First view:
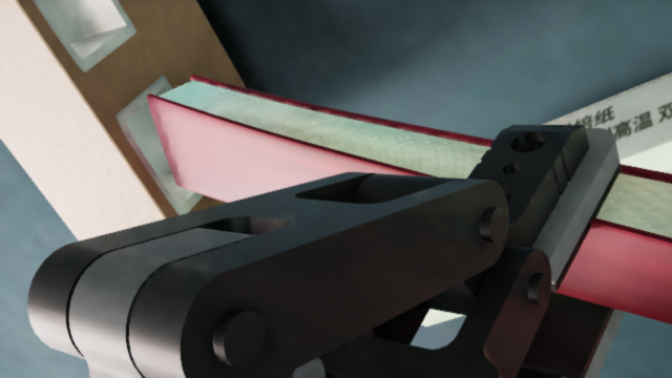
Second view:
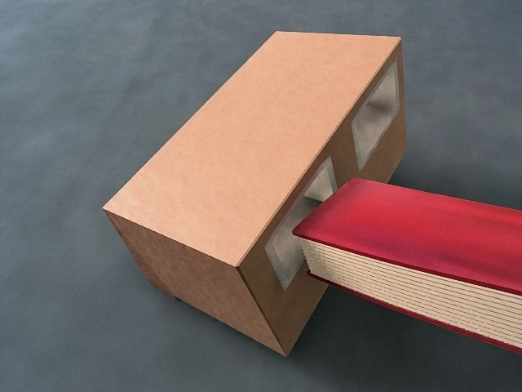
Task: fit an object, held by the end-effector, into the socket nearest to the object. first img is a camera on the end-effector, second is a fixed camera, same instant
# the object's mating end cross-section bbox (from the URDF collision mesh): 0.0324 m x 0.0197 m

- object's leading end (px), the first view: (184, 130)
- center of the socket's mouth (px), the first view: (172, 147)
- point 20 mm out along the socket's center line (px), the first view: (212, 141)
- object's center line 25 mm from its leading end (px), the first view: (227, 140)
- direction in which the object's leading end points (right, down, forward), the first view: [-0.67, -0.17, 0.72]
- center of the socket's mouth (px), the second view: (307, 221)
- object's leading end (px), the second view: (330, 224)
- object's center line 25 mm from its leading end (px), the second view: (397, 242)
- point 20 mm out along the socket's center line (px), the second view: (363, 239)
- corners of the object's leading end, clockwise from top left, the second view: (290, 229), (352, 175), (364, 220), (307, 276)
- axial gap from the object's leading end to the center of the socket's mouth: 6 mm
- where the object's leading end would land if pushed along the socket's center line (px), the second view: (314, 219)
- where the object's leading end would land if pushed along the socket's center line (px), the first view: (172, 132)
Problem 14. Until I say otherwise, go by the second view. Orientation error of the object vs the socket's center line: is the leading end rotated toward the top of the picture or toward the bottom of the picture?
down
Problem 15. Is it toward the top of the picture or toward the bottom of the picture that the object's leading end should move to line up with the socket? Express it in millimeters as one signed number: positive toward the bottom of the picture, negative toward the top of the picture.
1
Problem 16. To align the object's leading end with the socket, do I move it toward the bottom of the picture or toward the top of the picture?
down
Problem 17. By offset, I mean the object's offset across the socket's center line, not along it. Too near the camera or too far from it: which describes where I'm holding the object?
Too far from it.
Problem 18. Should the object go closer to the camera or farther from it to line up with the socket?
Closer
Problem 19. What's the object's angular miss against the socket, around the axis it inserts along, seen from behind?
11 degrees clockwise
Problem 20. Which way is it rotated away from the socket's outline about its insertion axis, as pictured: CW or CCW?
CW
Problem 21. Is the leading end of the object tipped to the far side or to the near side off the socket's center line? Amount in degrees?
far side, 15 degrees
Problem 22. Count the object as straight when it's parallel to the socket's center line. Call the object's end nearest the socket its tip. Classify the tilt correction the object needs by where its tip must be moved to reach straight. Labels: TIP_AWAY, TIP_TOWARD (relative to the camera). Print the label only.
TIP_TOWARD
